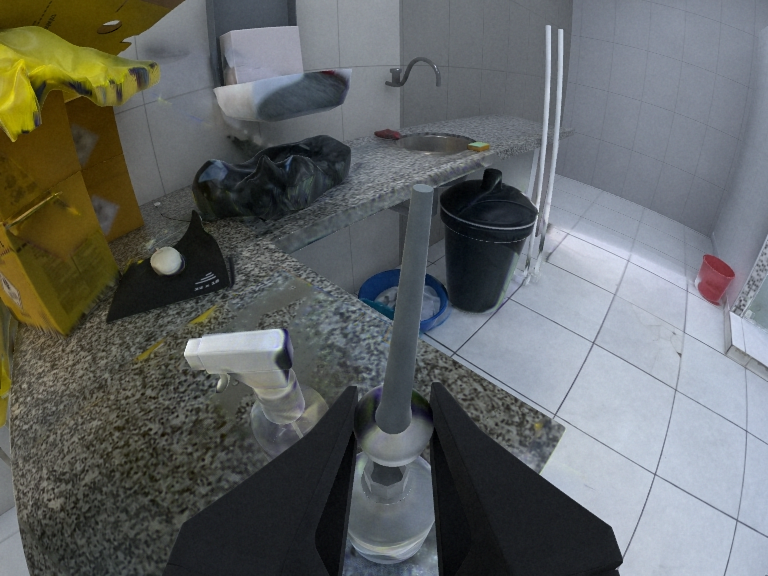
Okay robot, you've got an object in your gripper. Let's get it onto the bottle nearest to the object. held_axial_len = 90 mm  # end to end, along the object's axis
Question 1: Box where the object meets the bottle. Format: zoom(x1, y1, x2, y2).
zoom(300, 260, 590, 550)
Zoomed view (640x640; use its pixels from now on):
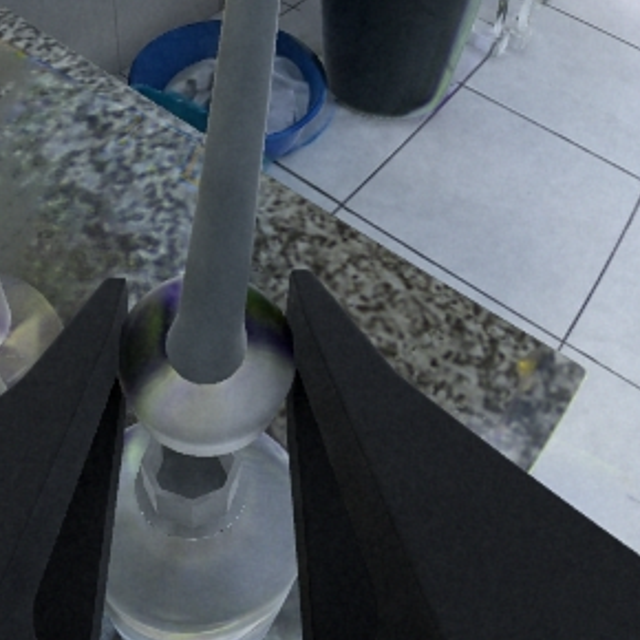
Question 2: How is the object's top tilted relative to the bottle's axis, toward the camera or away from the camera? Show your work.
Bottom at [205, 380]
50 mm back along its center line: [208, 283]
If it were straight, that would be at [209, 163]
The difference has a component of 106.2 px toward the camera
At about 7.19 px/mm, that's 106.2 / 7.19 = 14.8 mm
Its top leans asin(14.8 / 50) = 17° that way, so its bottom points away from the camera
So: toward
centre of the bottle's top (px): [191, 460]
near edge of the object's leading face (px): [205, 456]
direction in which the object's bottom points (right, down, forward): [0.02, 0.58, 0.82]
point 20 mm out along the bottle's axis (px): [190, 418]
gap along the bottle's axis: 34.7 mm
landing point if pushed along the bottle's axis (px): [203, 460]
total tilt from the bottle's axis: 17°
